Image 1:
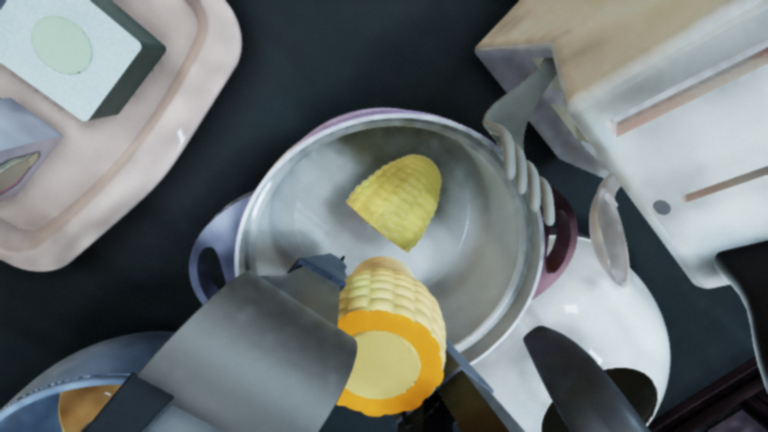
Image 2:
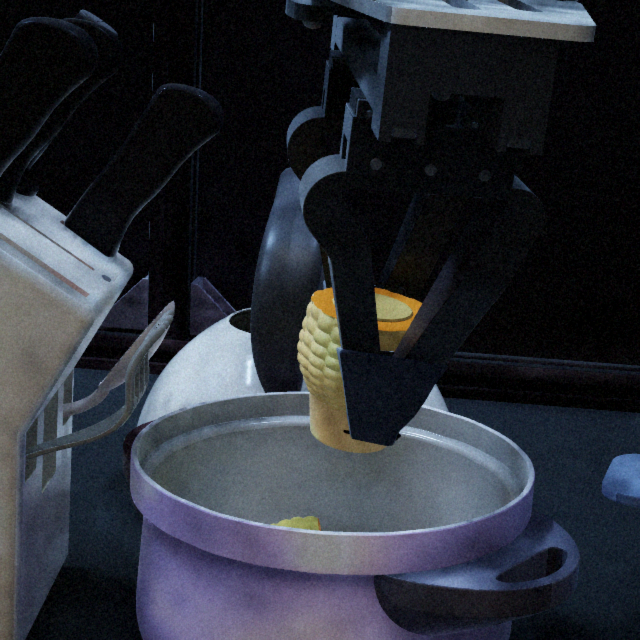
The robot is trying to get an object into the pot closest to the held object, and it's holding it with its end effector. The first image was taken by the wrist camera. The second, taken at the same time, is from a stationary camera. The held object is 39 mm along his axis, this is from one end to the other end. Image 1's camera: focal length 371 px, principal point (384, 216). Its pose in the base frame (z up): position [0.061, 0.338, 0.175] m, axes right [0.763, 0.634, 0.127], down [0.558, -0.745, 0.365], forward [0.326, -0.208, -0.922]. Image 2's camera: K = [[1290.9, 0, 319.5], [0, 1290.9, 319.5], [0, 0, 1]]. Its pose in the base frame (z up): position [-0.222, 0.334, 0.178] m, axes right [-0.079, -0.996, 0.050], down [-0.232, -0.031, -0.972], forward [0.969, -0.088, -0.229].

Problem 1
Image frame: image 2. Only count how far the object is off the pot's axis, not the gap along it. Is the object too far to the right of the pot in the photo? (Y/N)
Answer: Y
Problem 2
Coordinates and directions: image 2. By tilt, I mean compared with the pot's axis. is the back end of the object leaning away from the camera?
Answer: no
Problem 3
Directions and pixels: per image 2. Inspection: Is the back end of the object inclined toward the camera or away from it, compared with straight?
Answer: The back end is inclined 6.4° toward the camera.
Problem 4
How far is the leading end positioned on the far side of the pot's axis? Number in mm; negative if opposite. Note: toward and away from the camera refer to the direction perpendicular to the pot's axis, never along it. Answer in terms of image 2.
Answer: -3.9
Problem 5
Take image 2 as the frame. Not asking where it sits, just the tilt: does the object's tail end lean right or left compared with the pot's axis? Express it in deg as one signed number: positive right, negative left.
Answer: +6.5
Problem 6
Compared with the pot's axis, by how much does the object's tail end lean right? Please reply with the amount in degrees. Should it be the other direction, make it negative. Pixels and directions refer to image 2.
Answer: +6.5
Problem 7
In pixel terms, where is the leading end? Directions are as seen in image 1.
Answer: (382, 284)
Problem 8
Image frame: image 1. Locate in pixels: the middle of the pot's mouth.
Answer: (395, 271)
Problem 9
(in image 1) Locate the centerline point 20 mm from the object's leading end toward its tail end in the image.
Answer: (380, 320)
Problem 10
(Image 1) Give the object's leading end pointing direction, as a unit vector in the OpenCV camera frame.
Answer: [0.03, -0.37, 0.93]
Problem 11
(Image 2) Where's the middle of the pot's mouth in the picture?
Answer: (332, 456)
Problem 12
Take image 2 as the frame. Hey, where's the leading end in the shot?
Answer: (349, 435)
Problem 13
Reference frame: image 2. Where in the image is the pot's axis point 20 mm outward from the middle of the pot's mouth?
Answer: (336, 387)
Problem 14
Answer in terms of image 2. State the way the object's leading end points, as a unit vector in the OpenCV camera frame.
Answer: [-0.16, 0.93, 0.34]
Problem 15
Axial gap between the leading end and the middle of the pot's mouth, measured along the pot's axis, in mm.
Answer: 7.6 mm
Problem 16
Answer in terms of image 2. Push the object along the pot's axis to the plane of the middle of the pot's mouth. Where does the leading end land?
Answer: (348, 461)
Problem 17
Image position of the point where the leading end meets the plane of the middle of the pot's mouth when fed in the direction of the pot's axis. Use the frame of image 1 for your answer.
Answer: (379, 273)
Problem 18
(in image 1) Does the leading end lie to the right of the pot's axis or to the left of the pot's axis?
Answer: left
